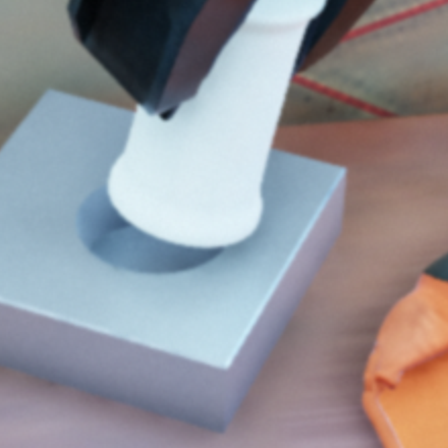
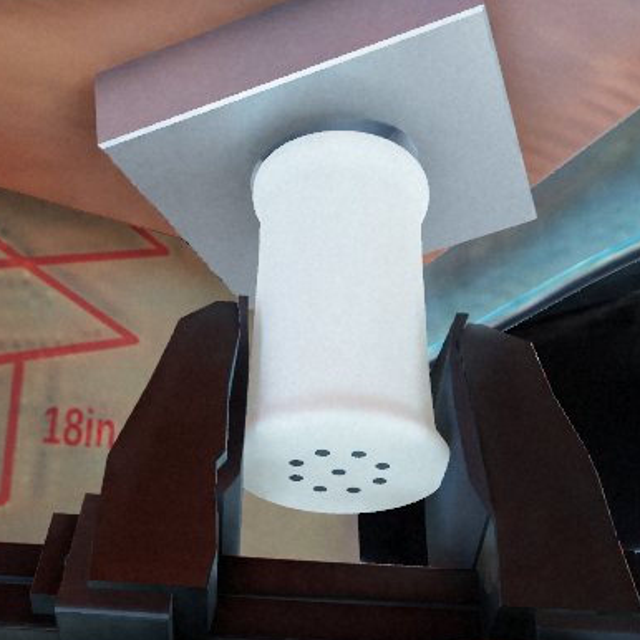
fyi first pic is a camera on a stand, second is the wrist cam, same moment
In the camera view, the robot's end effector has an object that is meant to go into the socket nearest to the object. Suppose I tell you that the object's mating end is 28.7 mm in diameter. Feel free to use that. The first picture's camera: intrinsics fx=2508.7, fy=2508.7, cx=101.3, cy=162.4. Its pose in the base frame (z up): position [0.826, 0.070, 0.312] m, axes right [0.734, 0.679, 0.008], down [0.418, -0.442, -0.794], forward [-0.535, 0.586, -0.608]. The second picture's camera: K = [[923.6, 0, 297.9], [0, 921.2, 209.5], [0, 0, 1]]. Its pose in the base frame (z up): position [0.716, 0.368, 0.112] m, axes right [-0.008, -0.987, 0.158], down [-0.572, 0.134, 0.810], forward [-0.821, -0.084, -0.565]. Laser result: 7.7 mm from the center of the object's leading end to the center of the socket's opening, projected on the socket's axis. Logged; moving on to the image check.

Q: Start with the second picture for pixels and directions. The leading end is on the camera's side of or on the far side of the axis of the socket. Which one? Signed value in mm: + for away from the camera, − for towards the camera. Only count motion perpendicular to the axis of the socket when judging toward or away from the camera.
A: -6
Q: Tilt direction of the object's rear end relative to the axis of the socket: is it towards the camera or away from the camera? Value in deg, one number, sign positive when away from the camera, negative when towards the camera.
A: -6.9
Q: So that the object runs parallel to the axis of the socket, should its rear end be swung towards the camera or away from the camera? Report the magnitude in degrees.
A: 6.9° away
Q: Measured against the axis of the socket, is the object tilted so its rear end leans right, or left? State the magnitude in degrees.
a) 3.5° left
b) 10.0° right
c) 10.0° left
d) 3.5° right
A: c
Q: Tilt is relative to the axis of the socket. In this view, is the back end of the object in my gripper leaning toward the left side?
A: Yes
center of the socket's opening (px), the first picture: [154, 222]
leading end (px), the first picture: [182, 203]
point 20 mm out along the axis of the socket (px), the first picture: [157, 137]
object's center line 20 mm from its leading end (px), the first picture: [207, 113]
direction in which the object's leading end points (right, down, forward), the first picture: [-0.20, 0.82, 0.53]
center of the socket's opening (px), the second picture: [334, 174]
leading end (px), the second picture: [340, 189]
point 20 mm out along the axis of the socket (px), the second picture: [357, 271]
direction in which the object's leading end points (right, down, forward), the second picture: [0.03, -0.77, 0.64]
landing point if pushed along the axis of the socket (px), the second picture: [332, 153]
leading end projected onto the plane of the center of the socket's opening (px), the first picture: [181, 235]
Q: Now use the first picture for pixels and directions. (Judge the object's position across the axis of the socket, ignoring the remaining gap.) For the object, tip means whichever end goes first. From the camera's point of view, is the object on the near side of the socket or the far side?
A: The near side.
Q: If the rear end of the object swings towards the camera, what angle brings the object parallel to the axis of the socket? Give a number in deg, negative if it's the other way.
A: 5.1
